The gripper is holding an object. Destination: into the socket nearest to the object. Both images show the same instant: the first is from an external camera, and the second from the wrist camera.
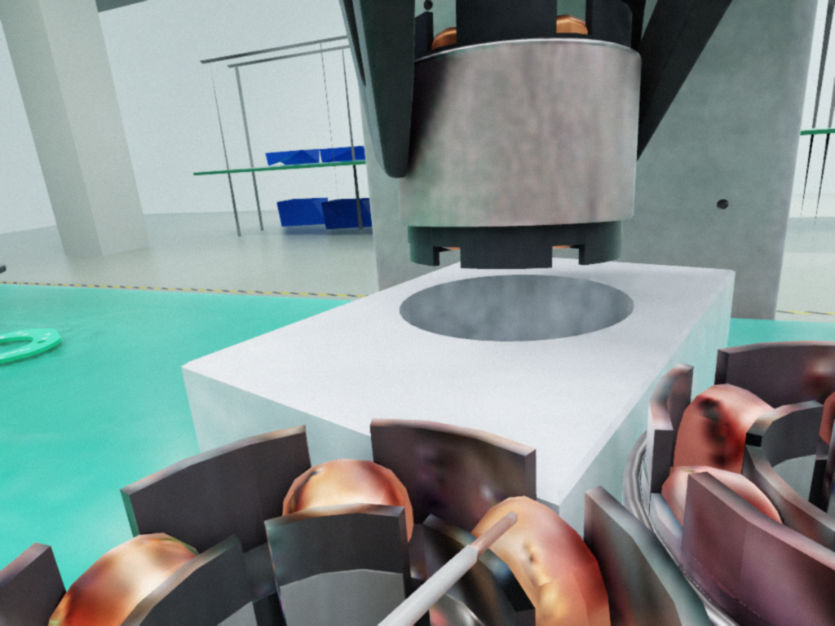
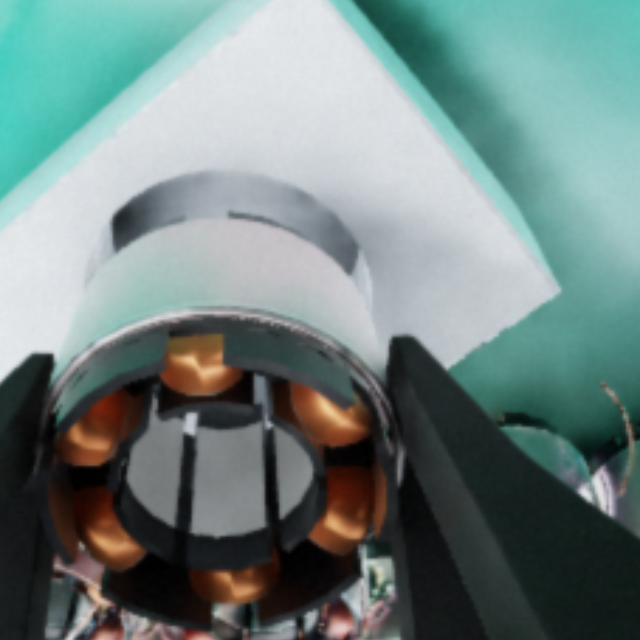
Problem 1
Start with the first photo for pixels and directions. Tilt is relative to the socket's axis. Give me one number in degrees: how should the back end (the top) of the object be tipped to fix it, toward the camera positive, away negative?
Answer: +5°
